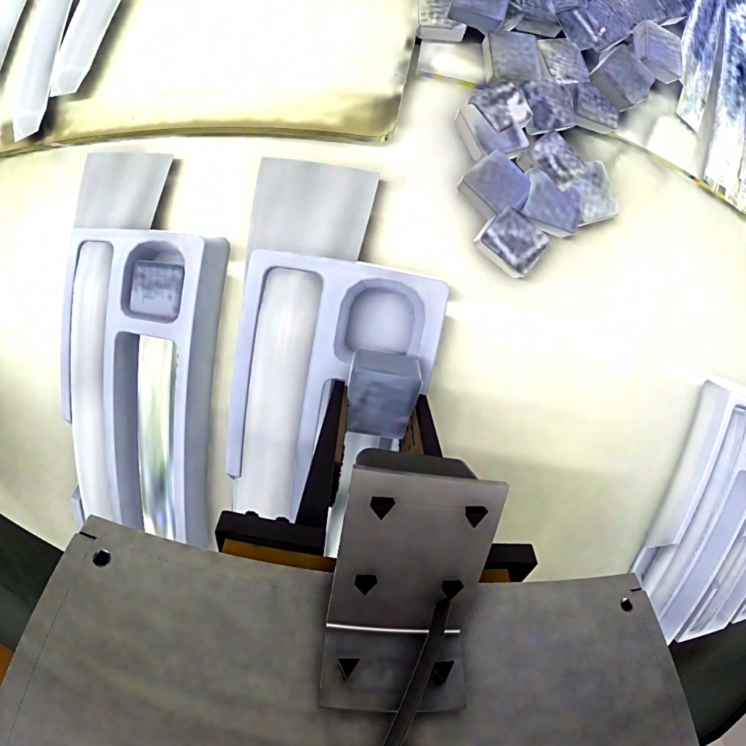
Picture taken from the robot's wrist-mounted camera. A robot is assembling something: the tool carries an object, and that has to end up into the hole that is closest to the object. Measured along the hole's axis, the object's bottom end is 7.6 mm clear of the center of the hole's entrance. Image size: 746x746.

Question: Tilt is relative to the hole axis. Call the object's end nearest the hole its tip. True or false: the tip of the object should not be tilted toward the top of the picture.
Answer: True
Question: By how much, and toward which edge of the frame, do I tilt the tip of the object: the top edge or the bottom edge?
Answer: 20° toward the bottom edge
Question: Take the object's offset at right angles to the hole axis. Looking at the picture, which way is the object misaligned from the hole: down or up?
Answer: Down
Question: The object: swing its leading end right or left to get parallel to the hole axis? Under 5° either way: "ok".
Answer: ok
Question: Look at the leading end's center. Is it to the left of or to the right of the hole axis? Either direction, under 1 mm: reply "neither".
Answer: neither
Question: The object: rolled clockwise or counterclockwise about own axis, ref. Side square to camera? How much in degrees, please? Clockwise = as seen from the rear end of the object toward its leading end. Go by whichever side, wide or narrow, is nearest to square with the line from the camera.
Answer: clockwise, 12°
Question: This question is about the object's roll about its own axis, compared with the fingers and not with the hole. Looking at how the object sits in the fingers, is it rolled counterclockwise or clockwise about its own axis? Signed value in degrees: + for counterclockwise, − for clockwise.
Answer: 0
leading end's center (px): [380, 383]
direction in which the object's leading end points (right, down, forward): [0.01, -0.53, 0.85]
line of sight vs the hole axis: 5°
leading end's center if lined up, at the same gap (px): [380, 330]
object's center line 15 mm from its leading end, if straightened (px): [380, 391]
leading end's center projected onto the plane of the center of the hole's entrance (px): [379, 379]
